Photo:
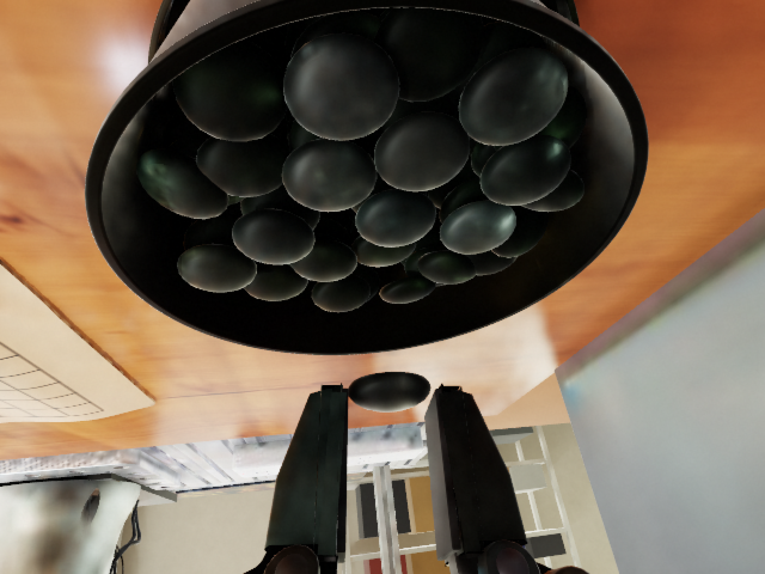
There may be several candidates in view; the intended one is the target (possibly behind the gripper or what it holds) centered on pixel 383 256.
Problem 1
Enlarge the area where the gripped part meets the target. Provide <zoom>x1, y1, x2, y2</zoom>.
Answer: <zoom>280, 190, 520, 430</zoom>
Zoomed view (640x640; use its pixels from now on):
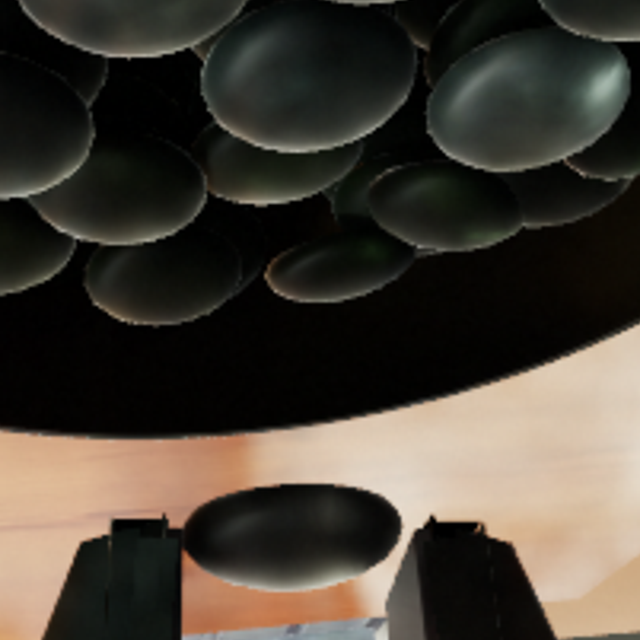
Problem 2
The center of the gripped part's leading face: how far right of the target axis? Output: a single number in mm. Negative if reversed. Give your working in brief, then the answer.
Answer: Leading end at (291, 514), target at (275, 176)
Gap along the axis ≈ 40.4 mm
Pushed straight on, it lands at (248, 169)
Its miss has a component of 26.6 px left
Scale that way ≈ 8.75 px/mm
Offset = 26.6 / 8.75 = 3.0 mm
So: -3.0
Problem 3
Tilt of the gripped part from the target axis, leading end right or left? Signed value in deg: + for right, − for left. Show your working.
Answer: Leading end at (291, 514)
10 mm back along its center line: (297, 619)
If it were straight, that would be at (304, 619)
The difference has a component of 6.8 px left
At about 10.85 px/mm, that's 6.8 / 10.85 = 0.6 mm
Its tail end leans asin(0.6 / 10) = 3° that way, so its leading end points right
So: 3
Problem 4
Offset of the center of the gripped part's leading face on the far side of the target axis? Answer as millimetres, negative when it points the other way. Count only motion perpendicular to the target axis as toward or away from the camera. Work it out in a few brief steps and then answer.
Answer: Leading end at (291, 514), target at (275, 176)
Gap along the axis ≈ 40.4 mm
Pushed straight on, it lands at (248, 169)
Its miss has a component of 11.0 px closer to the camera
Scale that way ≈ 4.9 px/mm
Offset = 11.0 / 4.9 = 2.2 mm
So: -2.2
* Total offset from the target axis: 3.8 mm
